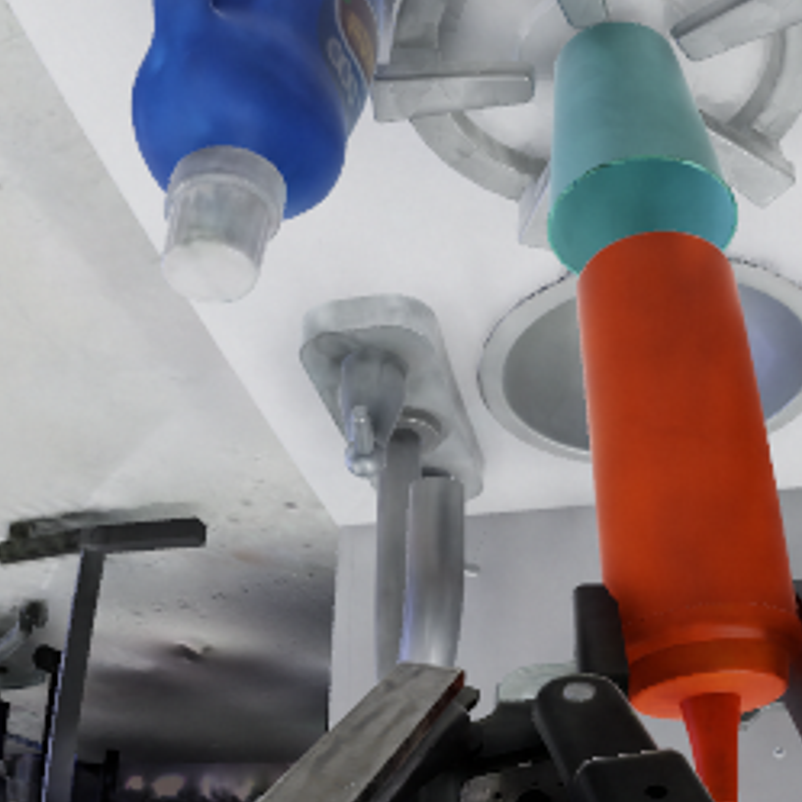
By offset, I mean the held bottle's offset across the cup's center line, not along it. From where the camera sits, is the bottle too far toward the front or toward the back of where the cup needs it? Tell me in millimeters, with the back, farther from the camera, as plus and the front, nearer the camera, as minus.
-14.9 mm

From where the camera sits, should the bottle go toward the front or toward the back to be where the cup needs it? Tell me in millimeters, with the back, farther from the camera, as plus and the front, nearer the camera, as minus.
+14.9 mm

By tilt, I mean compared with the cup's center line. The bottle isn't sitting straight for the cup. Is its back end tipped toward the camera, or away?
Toward

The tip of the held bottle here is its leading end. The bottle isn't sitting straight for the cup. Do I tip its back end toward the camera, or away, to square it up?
Away

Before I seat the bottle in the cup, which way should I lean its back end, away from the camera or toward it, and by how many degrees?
Away from the camera, by 2 degrees.
